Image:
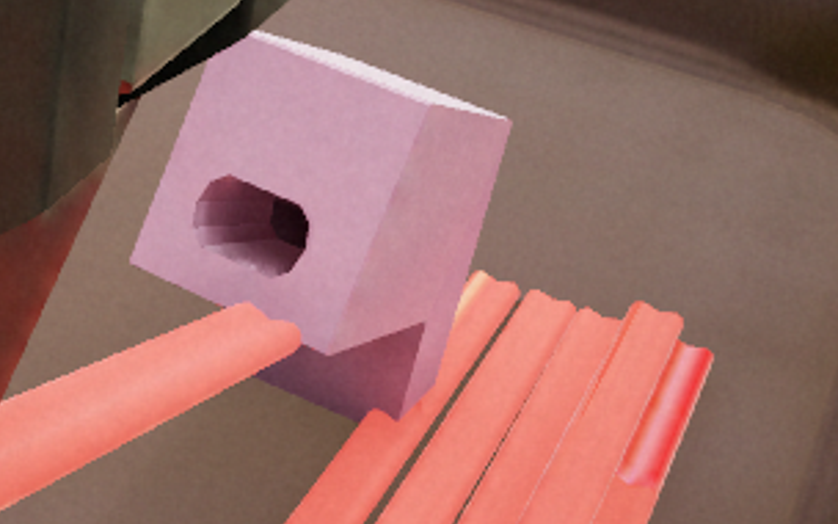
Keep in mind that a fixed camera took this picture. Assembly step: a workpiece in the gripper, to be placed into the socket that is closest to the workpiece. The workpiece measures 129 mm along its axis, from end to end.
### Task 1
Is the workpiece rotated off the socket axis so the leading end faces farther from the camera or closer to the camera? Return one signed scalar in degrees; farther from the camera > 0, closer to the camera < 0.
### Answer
-3
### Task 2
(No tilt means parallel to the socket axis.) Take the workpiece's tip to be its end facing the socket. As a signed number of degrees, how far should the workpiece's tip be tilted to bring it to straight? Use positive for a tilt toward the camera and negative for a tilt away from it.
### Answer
-3°
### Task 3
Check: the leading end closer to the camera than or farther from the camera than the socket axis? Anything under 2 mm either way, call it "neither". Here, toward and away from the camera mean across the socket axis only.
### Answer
neither
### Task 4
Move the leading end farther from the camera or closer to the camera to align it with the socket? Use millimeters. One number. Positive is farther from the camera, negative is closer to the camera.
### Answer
1
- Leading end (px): x=265, y=327
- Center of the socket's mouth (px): x=249, y=226
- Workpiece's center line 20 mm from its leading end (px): x=179, y=368
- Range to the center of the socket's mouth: 14.9 cm
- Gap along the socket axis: 5 mm
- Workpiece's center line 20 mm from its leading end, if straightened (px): x=187, y=348
